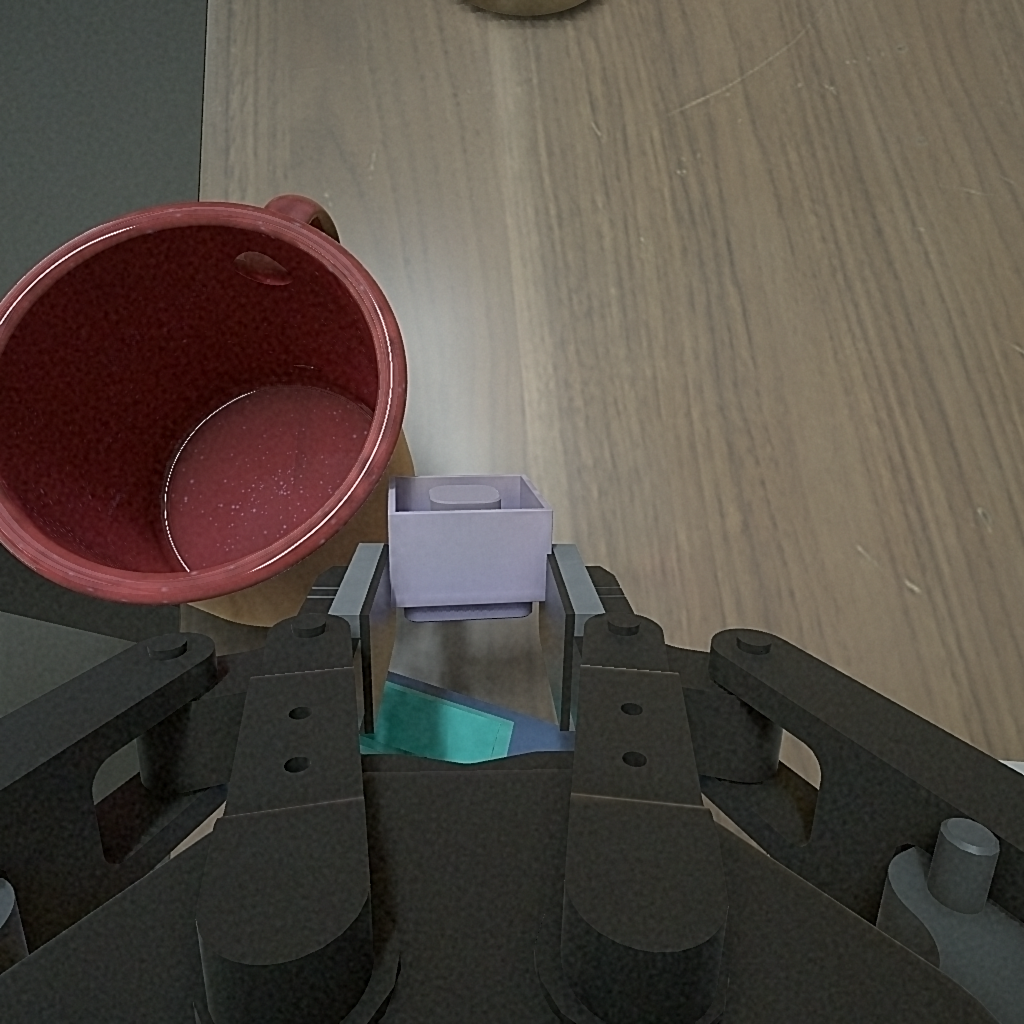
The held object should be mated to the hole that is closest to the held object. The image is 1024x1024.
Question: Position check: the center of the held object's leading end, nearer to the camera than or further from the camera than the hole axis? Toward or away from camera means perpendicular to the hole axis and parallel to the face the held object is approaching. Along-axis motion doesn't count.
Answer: further
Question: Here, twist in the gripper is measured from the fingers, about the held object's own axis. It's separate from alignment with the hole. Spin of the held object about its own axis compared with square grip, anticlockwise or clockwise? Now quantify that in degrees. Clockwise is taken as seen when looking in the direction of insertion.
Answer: 5.6° anticlockwise
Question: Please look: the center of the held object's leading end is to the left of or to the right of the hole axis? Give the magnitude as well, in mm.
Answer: 1 mm right
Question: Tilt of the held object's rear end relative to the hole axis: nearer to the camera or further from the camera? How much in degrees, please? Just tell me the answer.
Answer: 9.3° nearer
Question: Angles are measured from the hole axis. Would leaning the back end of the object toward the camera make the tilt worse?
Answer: Yes
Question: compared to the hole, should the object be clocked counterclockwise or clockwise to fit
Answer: clockwise
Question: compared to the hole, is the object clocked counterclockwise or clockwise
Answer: counterclockwise
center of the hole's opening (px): (423, 728)
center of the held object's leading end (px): (464, 596)
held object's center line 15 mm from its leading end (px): (464, 531)
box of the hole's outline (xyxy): [329, 682, 500, 785]
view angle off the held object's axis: 67.6°
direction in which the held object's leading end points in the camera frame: [-0.02, 0.96, 0.27]
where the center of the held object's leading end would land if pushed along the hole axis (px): (426, 725)
